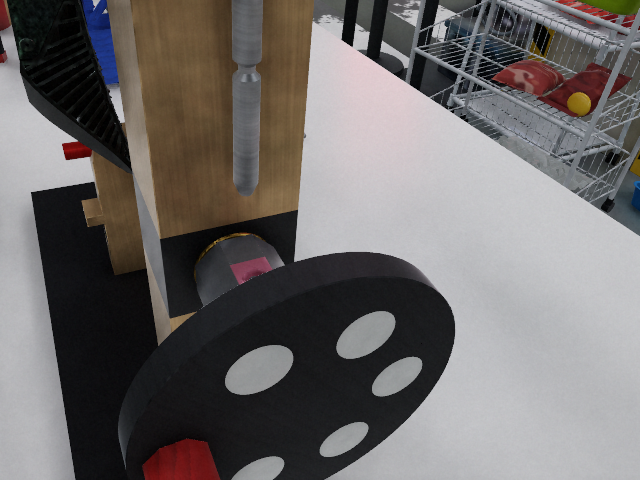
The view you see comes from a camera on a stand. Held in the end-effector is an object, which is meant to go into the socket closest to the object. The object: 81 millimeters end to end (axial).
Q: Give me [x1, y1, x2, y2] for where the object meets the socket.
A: [100, 50, 420, 370]
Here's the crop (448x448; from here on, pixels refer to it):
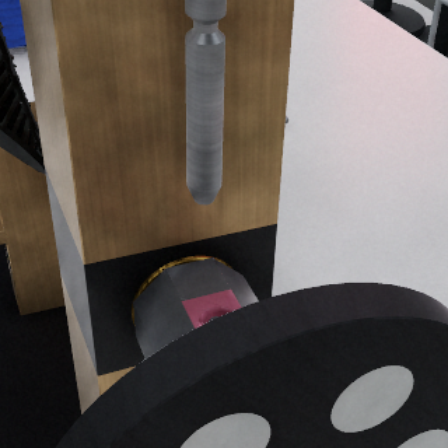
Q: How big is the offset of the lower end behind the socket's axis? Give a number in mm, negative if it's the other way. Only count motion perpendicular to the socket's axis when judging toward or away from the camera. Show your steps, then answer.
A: Lower end at (204, 200), socket at (220, 320)
Gap along the axis ≈ 31.1 mm
Pushed straight in, it lands at (203, 327)
Its miss has a component of 6.7 px toward the viewer
Scale that way ≈ 3.45 px/mm
Offset = 6.7 / 3.45 = 1.9 mm
Final answer: -1.9
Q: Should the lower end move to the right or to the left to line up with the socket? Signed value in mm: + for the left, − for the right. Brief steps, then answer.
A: Lower end at (204, 200), socket at (220, 320)
Gap along the axis ≈ 31.1 mm
Pushed straight in, it lands at (203, 327)
Its miss has a component of 16.5 px to the left
Scale that way ≈ 4.98 px/mm
Offset = 16.5 / 4.98 = 3.3 mm
Final answer: -3.3
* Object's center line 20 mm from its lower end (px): (204, 98)
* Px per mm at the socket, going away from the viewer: 3.4
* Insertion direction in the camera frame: [-0.09, 0.77, 0.64]
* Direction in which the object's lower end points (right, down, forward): [-0.09, 0.76, 0.64]
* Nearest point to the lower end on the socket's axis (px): (223, 194)
